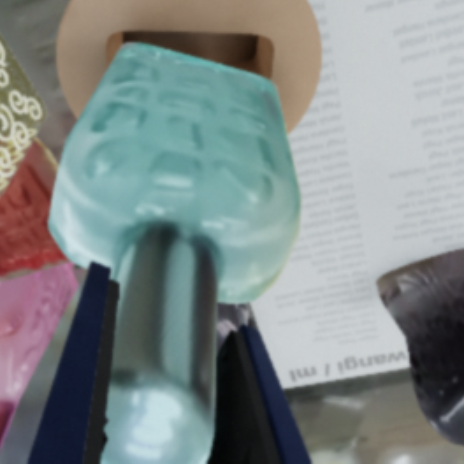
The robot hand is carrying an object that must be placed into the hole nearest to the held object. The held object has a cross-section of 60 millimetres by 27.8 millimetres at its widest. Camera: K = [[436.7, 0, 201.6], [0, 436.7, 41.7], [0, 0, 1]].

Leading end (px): (192, 89)
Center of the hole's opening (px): (189, 69)
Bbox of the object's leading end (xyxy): [108, 35, 280, 139]
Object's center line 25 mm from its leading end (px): (187, 126)
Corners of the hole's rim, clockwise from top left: (104, 29), (276, 34), (268, 106), (108, 102)
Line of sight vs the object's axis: 29°
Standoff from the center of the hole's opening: 5.6 mm
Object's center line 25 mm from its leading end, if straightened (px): (192, 127)
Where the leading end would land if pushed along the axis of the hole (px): (193, 82)

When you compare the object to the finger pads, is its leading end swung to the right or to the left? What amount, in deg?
0°

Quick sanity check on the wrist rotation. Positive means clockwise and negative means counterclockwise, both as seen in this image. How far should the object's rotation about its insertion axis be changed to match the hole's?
-14°

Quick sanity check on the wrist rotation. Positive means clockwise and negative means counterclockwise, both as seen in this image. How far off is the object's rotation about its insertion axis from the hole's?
14°

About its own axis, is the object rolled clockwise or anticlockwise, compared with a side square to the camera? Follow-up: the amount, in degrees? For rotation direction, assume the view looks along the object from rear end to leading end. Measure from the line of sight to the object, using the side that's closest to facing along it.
8° clockwise

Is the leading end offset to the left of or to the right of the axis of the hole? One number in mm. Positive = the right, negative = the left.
1.3

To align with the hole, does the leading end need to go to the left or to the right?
Left

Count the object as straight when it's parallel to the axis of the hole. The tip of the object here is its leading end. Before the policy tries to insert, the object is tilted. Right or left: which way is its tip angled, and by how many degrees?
Right, 4 degrees

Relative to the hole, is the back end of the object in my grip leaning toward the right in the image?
No

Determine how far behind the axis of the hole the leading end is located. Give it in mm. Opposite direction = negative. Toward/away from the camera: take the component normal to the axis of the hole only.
5.5
